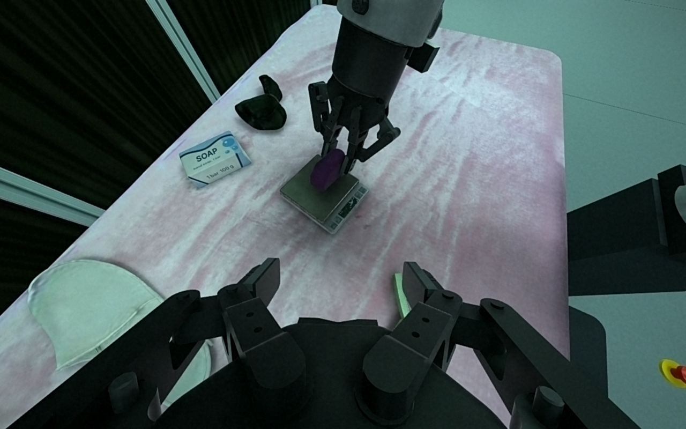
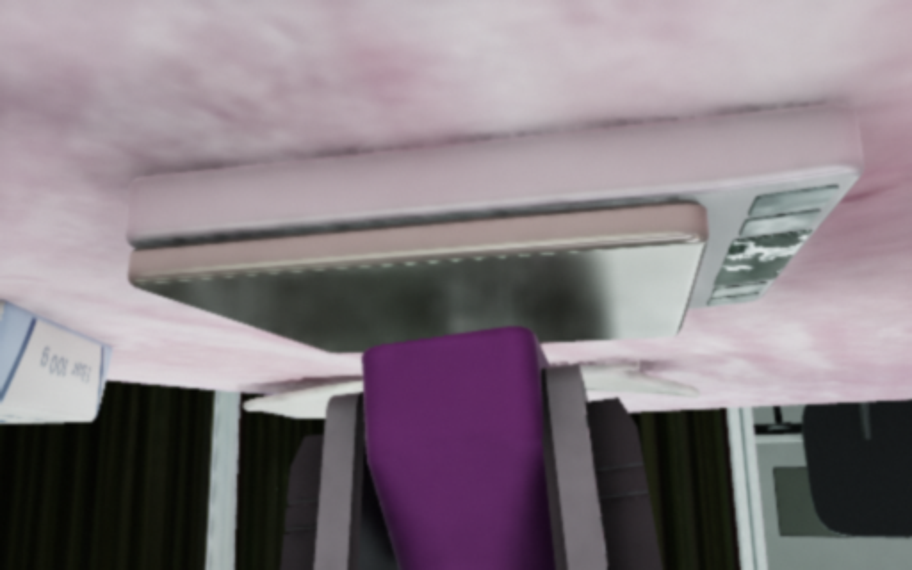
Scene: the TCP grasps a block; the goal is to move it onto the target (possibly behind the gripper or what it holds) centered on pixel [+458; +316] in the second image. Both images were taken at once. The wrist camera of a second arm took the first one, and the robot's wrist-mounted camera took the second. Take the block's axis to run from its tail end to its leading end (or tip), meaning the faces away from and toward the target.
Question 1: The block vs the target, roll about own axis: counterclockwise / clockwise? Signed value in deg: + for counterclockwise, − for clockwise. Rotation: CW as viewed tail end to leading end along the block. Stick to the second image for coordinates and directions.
-1

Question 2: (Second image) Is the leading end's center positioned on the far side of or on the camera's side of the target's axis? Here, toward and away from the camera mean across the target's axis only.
Camera's side

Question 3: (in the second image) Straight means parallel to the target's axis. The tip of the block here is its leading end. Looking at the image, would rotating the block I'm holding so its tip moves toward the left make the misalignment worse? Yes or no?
Yes

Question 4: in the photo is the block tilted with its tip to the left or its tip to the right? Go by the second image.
left

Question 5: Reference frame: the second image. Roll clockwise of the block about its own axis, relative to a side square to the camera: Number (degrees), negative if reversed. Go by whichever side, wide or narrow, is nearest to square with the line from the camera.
-9

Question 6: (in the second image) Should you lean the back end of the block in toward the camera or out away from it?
away

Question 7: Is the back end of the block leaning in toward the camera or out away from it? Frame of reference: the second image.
toward
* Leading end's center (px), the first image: (328, 175)
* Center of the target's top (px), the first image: (320, 184)
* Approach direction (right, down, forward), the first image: [0.00, 0.41, 0.91]
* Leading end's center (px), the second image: (479, 378)
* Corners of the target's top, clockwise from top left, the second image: (110, 283), (717, 238), (680, 337), (330, 355)
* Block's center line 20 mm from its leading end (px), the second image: (490, 487)
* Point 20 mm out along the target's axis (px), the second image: (460, 412)
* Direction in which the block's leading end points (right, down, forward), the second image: [-0.09, -0.94, 0.33]
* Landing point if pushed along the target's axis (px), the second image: (477, 300)
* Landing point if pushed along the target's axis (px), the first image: (329, 180)

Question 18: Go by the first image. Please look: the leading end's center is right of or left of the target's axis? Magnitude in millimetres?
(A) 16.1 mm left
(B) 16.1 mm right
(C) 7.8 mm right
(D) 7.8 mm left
B

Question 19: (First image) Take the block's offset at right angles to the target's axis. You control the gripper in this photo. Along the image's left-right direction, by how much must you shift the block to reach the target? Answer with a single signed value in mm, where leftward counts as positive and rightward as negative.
+16.1 mm
